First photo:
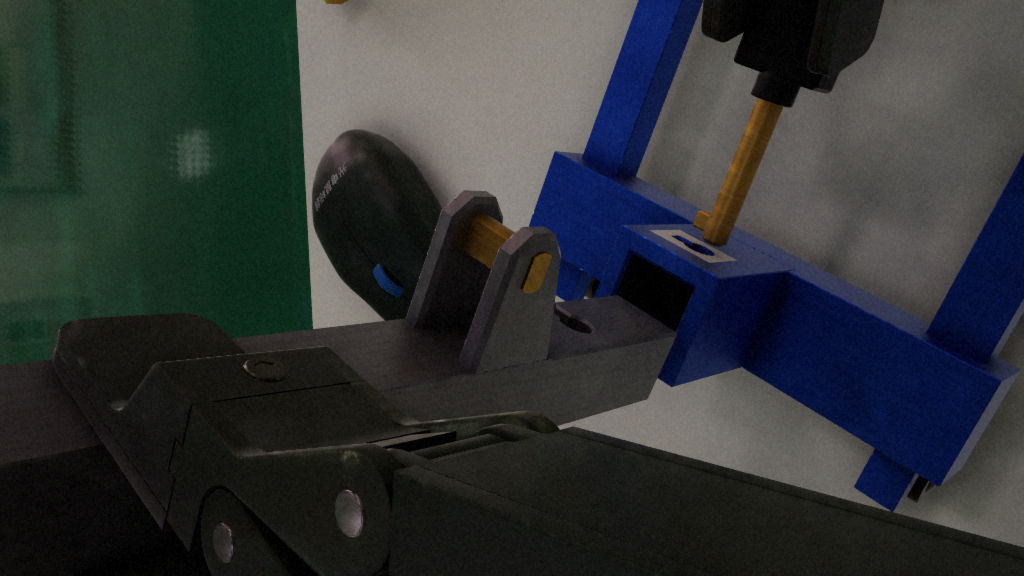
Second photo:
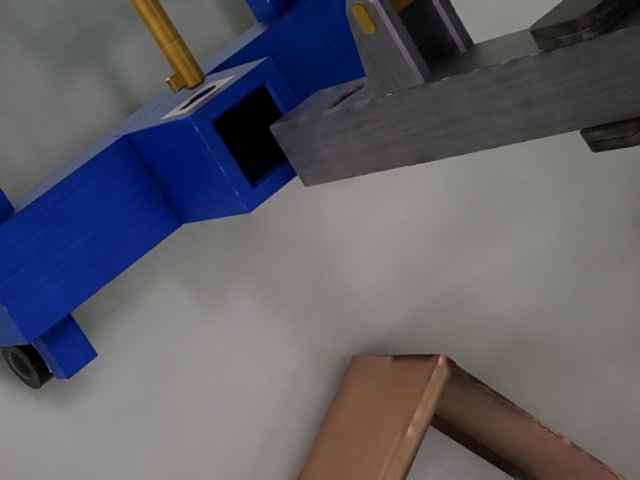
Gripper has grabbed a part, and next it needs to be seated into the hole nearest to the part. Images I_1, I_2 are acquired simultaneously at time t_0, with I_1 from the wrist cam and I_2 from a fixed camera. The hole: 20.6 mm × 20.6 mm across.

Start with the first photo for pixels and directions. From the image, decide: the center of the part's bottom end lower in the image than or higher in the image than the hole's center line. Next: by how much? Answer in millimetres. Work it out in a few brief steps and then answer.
Leading end at (632, 346), hole at (646, 304)
Gap along the axis ≈ 11.1 mm
Pushed straight in, it lands at (655, 342)
Its miss has a component of 38.3 px down in the image
Scale that way ≈ 3.81 px/mm
Offset = 38.3 / 3.81 = 10.1 mm
Answer: 10.1 mm lower
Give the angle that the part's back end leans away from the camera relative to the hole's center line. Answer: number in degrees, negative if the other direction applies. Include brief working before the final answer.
If it were straight, the part would be seen about 34° from end-on
It's seen about 33° from end-on
Its back end leans 34 - 33 = 1° towards the camera, so its leading end points away from the camera
Answer: -1
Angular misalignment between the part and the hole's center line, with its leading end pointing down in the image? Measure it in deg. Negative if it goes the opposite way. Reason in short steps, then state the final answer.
Leading end at (632, 346)
50 mm back along its center line: (503, 373)
If it were straight, that would be at (500, 373)
The difference has a component of 0.0 px up in the image
At about 4.8 px/mm, that's 0.0 / 4.8 = 0.0 mm
Its back end leans asin(0.0 / 50) = 0° that way
Answer: 0
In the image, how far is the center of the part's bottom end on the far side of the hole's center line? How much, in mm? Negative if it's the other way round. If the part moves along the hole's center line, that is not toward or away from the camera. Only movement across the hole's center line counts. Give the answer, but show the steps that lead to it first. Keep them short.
The first photo: leading end at (632, 346), hole at (646, 304)
The second photo: leading end at (310, 139), hole at (259, 134)
Let g be the gap along the axis, d the offset away from the first photo's camera, and s the offset downward in the first photo
s ≈ 10.1 mm
In the first photo it looks 5.0 mm out along the axis: 0.54 g + 0.84 d - 0.03 s = 5.0
In the second photo it looks 13.4 mm out along the axis: 0.51 g - 0.45 d + 0.73 s = 13.4
Solving: g = 11.1 mm, d = -0.8 mm
Answer: -0.8
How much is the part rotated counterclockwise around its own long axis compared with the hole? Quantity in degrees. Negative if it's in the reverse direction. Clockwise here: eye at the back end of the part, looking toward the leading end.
-1
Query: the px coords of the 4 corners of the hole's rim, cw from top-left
(630, 251), (694, 287), (663, 359), (602, 320)
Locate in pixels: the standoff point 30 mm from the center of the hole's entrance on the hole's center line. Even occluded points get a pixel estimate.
(578, 314)
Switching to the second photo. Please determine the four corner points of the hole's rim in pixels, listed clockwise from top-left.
(212, 122), (266, 82), (305, 145), (252, 186)
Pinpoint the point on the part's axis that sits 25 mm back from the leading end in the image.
(360, 126)
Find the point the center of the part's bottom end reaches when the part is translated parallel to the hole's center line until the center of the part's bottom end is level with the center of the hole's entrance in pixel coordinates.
(290, 143)
